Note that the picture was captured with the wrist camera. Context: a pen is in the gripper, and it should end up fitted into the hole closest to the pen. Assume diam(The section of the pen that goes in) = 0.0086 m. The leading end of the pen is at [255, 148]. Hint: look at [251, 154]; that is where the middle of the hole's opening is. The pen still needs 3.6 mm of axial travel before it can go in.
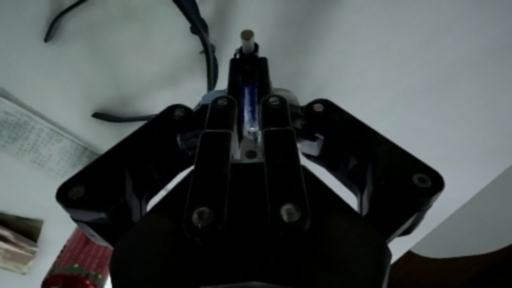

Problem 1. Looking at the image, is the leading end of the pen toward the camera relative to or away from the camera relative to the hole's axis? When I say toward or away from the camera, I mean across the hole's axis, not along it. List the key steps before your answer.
Leading end at [255, 148], hole at [251, 154]
Gap along the axis ≈ 3.6 mm
Pushed straight in, it lands at [255, 150]
Its miss has a component of 4.2 px away from the camera
Scale that way ≈ 0.85 px/mm
Offset = 4.2 / 0.85 = 4.9 mm
=> Away

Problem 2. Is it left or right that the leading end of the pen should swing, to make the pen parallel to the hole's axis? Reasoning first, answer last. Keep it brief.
Leading end at [255, 148]
50 mm back along its center line: [253, 124]
If it were straight, that would be at [256, 109]
The difference has a component of 2.6 px left
At about 1.27 px/mm, that's 2.6 / 1.27 = 2.0 mm
Its tail end leans asin(2.0 / 50) = 2° that way, so its leading end points right
=> Left

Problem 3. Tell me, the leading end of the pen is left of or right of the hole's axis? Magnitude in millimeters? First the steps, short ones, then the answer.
Leading end at [255, 148], hole at [251, 154]
Gap along the axis ≈ 3.6 mm
Pushed straight in, it lands at [255, 150]
Its miss has a component of 4.0 px right
Scale that way ≈ 1.07 px/mm
Offset = 4.0 / 1.07 = 3.7 mm
=> 3.7 mm right

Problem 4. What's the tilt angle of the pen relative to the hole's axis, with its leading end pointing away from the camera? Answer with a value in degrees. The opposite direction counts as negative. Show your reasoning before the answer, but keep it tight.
Leading end at [255, 148]
50 mm back along its center line: [253, 124]
If it were straight, that would be at [256, 109]
The difference has a component of 12.9 px toward the camera
At about 0.92 px/mm, that's 12.9 / 0.92 = 14.0 mm
Its tail end leans asin(14.0 / 50) = 16° that way, so its leading end points away from the camera
=> 16

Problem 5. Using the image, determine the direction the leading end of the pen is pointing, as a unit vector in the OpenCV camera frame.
[0.03, 0.38, 0.92]

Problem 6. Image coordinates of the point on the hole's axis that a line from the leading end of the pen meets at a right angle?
[251, 152]
